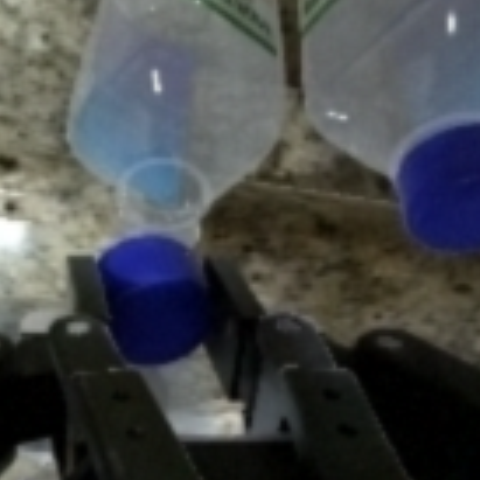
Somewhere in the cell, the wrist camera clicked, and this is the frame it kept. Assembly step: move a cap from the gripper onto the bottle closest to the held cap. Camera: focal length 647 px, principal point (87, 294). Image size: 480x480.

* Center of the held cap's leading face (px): (145, 283)
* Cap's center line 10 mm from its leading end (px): (150, 306)
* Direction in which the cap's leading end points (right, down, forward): [-0.06, -0.62, 0.78]

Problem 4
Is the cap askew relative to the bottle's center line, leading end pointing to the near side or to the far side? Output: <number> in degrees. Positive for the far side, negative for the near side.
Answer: 17

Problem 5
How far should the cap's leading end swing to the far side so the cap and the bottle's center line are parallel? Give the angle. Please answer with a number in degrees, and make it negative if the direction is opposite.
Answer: -17

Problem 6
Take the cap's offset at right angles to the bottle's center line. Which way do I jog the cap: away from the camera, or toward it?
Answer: away

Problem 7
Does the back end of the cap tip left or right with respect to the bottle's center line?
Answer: Right

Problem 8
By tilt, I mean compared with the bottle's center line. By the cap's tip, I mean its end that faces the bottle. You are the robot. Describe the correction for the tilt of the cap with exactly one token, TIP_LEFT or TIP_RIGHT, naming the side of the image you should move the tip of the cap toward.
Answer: TIP_RIGHT
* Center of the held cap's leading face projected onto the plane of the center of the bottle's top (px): (153, 210)
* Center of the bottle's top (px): (158, 231)
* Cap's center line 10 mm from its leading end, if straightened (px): (141, 313)
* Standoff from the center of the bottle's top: 0.0264 m

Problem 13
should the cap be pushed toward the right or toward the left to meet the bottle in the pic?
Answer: toward the right

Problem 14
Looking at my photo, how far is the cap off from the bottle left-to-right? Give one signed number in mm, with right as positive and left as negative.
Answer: -2.0 mm
